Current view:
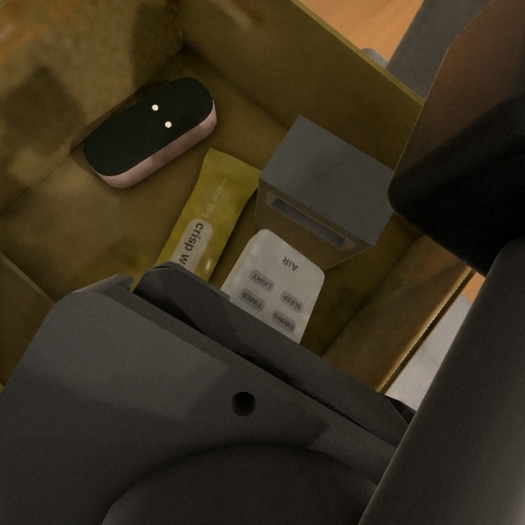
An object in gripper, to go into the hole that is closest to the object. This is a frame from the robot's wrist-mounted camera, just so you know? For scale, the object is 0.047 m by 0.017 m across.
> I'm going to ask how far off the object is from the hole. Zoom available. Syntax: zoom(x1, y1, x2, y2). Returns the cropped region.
zoom(220, 160, 410, 350)
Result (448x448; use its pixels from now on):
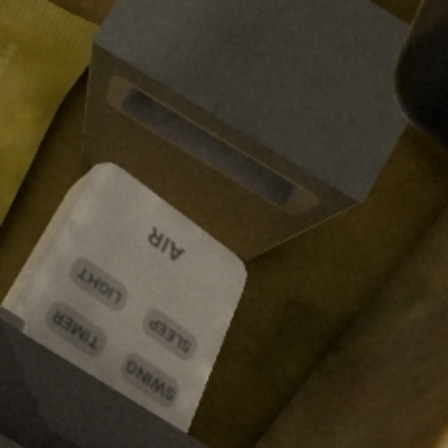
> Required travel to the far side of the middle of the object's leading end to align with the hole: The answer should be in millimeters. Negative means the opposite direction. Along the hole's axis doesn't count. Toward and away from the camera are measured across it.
0.3
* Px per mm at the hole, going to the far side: 1.3
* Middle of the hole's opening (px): (207, 148)
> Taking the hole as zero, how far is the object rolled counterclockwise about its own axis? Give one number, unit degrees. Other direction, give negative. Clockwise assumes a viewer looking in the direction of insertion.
-16
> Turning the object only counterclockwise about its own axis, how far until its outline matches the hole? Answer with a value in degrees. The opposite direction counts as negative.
16
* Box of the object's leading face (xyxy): [80, 154, 250, 279]
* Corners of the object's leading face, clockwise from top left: (80, 181), (111, 154), (250, 261), (211, 279)
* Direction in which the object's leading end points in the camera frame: [0.41, -0.76, 0.51]
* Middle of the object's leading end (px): (164, 220)
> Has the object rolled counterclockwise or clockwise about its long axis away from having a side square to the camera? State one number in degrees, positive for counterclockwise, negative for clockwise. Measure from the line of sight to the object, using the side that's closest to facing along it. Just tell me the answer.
-19
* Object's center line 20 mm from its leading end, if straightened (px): (122, 289)
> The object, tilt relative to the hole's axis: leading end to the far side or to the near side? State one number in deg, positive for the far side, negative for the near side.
22
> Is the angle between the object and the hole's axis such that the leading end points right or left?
Left
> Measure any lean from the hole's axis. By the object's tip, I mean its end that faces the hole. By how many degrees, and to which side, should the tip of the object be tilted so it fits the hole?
4° to the right
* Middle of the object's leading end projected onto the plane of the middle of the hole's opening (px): (208, 148)
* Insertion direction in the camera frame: [0.52, -0.84, 0.15]
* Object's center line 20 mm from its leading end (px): (133, 284)
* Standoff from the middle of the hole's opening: 21.7 mm
